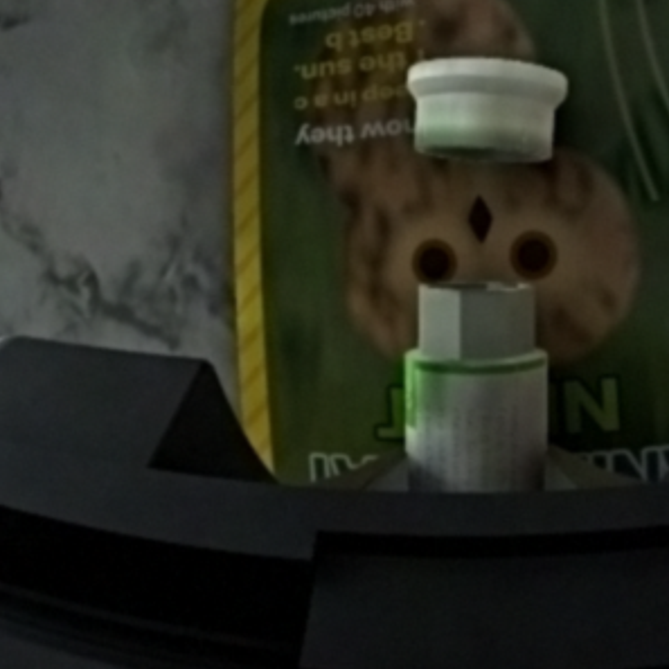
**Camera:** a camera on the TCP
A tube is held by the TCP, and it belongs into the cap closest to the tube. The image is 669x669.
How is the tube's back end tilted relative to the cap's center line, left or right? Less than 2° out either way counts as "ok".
right

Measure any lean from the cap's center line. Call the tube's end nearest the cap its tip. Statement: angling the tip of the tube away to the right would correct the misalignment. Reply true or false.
true

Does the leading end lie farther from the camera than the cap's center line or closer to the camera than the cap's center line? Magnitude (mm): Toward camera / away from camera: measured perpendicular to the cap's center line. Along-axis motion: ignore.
Hard to tell from this view: probably between 15.0 mm closer and 5.0 mm farther. A closer look or another angle would help.
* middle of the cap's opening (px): [482, 154]
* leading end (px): [475, 285]
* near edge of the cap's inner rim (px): [482, 147]
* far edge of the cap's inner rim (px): [482, 160]
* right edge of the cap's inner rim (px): [542, 158]
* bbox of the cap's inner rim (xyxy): [422, 146, 541, 161]
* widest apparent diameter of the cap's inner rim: 119 px
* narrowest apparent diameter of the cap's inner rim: 12 px
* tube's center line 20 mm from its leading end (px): [475, 382]
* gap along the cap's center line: 27.3 mm
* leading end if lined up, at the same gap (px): [473, 284]
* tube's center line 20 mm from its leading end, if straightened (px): [468, 381]
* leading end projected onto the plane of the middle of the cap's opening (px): [485, 152]
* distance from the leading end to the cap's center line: 4.4 mm
